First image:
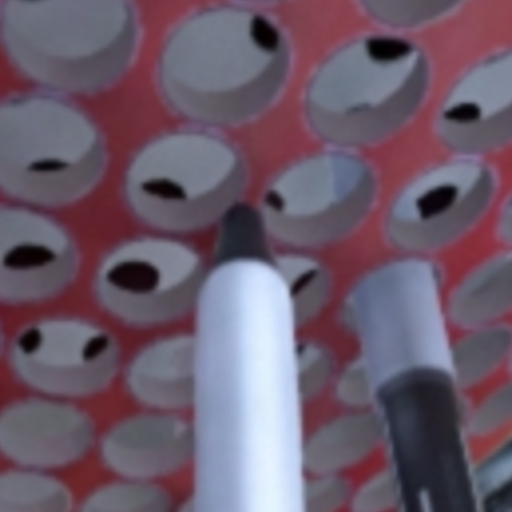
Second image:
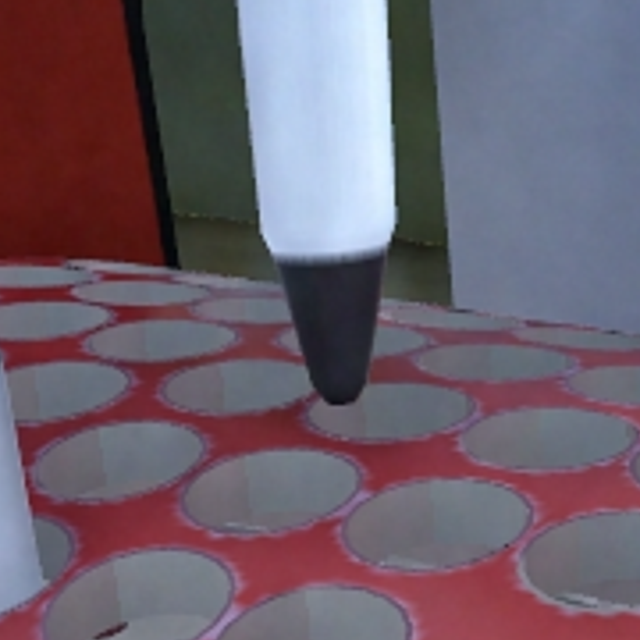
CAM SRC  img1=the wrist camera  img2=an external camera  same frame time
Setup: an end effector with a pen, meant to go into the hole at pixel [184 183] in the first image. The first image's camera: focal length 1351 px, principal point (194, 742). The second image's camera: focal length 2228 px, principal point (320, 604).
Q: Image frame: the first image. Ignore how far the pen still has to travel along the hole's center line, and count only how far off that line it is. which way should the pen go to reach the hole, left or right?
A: left
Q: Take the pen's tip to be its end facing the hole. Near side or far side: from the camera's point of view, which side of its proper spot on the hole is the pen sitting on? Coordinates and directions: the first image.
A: Far side
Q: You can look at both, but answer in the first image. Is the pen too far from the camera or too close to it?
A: Too far from the camera, by 3 mm.
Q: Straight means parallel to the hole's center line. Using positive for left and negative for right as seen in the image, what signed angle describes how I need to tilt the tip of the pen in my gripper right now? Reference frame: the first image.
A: 6°
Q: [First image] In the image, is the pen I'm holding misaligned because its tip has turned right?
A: Yes
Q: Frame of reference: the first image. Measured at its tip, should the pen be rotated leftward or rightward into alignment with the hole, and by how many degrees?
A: Leftward, 6°
